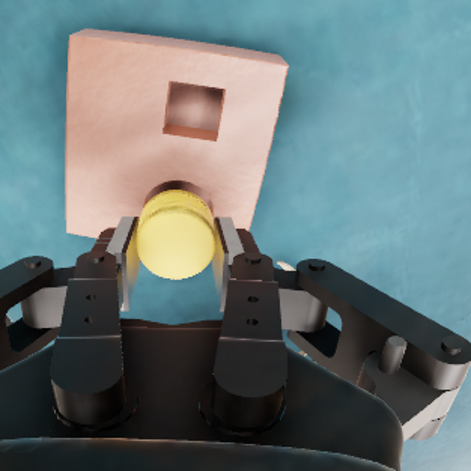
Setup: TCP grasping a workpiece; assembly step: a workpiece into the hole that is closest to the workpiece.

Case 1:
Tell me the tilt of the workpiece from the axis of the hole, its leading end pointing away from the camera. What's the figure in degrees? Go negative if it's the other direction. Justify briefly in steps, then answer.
If it were straight, the workpiece would be seen about 35° from end-on
It's seen about 23° from end-on
Its tail end leans 35 - 23 = 12° nearer to the camera, so its leading end points further from the camera
So: 12

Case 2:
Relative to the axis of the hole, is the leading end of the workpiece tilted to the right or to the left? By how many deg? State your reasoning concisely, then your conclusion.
Leading end at (176, 224)
20 mm back along its center line: (175, 245)
If it were straight, that would be at (171, 255)
The difference has a component of 2.5 px to the right
At about 2.71 px/mm, that's 2.5 / 2.71 = 0.9 mm
Its tail end leans asin(0.9 / 20) = 3° that way, so its leading end points to the left
So: 3° left

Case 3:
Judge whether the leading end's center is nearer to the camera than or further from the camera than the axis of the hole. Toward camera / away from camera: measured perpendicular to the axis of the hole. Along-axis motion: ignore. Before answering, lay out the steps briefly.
Leading end at (176, 224), hole at (178, 211)
Gap along the axis ≈ 14.4 mm
Pushed straight in, it lands at (178, 206)
Its miss has a component of 4.8 px nearer to the camera
Scale that way ≈ 1.88 px/mm
Offset = 4.8 / 1.88 = 2.6 mm
So: nearer
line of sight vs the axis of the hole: 33°
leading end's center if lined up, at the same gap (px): (175, 229)
